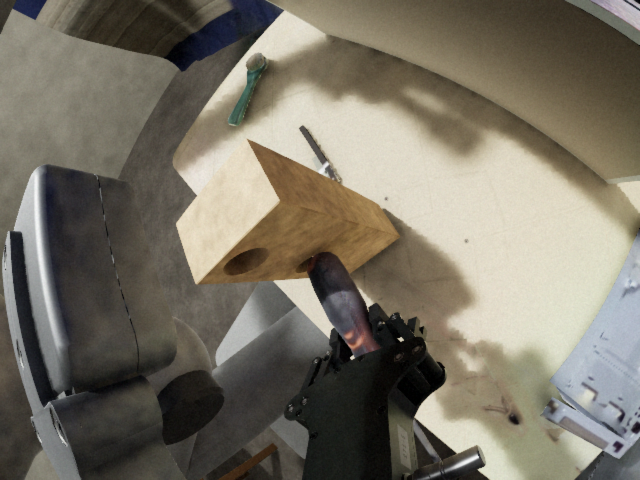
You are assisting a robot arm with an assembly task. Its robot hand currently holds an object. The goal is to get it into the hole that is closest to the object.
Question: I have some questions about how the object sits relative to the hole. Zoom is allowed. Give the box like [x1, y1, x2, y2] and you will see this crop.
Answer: [250, 190, 440, 380]
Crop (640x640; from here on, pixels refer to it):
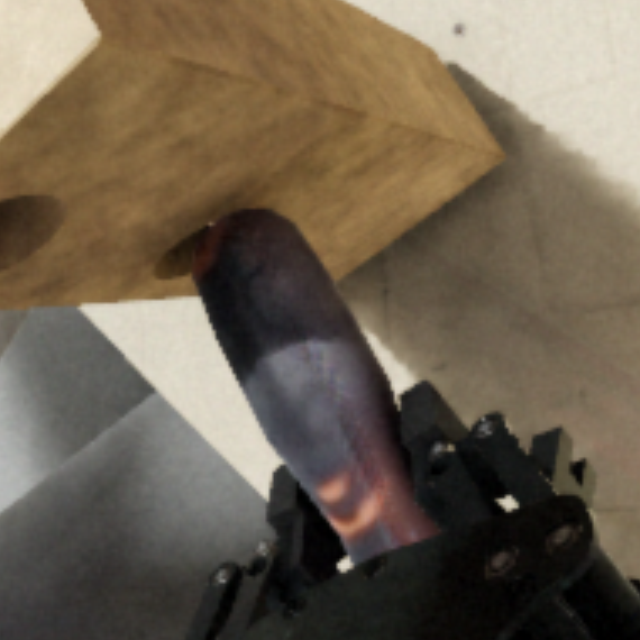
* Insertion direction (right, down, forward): [-0.47, -0.81, 0.35]

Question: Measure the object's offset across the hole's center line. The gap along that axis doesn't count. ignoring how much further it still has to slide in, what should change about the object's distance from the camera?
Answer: make it farther

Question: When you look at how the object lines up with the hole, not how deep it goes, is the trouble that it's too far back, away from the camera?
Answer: No
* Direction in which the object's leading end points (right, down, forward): [-0.46, -0.81, 0.36]
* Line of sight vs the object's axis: 71.3°
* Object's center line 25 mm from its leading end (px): (280, 318)
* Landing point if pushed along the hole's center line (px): (224, 217)
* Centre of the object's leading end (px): (226, 220)
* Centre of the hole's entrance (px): (210, 245)

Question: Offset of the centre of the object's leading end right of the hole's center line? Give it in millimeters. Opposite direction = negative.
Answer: 6.0
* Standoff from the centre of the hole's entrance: 0.9 mm

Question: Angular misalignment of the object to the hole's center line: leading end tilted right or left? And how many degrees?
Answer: 0.6° right

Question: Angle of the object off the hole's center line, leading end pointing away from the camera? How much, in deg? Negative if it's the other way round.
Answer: 0.8
